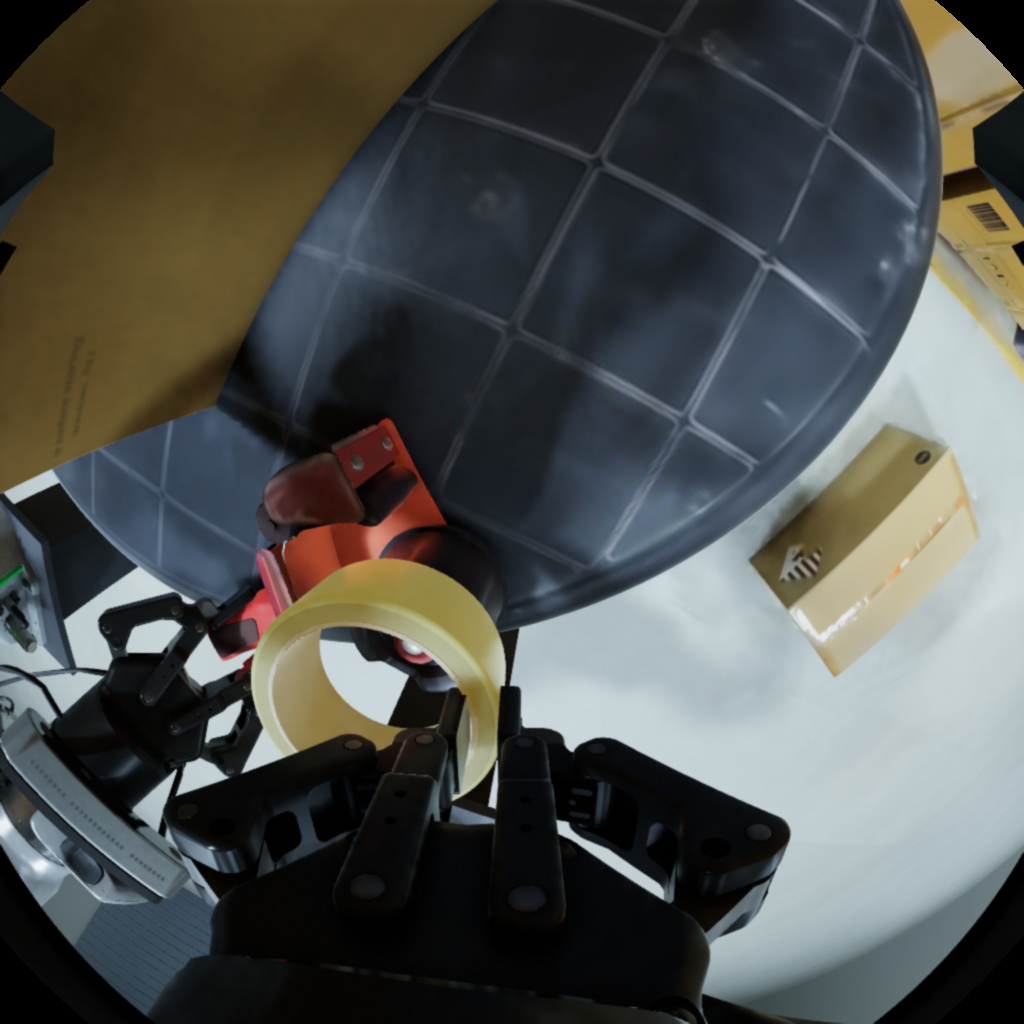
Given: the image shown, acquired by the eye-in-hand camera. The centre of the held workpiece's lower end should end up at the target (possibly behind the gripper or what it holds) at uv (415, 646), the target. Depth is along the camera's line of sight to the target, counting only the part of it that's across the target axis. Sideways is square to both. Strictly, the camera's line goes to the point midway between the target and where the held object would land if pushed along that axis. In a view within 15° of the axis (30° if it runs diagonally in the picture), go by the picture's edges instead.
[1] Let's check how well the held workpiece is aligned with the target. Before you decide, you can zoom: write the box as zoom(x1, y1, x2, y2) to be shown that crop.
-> zoom(230, 510, 540, 820)
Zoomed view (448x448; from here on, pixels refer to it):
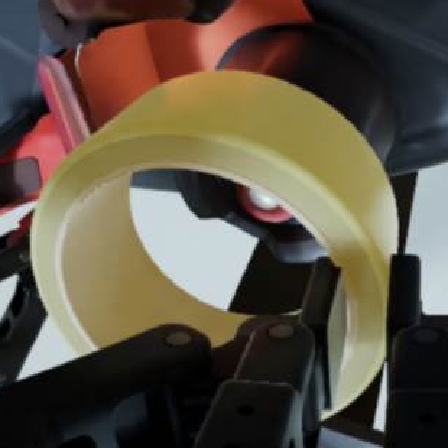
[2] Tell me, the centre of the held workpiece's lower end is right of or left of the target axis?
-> Left
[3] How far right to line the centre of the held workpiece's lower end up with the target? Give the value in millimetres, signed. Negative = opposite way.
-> 4.6
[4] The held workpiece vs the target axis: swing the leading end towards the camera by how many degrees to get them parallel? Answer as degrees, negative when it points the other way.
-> 13
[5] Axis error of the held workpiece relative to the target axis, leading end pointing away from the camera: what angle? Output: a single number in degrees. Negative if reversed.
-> 13
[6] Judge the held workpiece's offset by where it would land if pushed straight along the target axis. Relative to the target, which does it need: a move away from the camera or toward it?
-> away
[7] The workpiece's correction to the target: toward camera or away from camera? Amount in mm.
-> Away from camera, 2.6 mm.
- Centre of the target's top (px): (267, 197)
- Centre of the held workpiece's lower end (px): (241, 218)
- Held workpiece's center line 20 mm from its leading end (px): (225, 249)
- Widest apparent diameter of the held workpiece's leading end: 307 px
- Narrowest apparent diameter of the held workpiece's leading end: 257 px
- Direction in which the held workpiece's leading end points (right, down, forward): [0.01, -0.16, 0.99]
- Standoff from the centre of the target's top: 17.2 mm
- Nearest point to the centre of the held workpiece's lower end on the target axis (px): (252, 229)
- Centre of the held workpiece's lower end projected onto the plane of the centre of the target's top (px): (257, 186)
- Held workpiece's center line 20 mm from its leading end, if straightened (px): (220, 260)
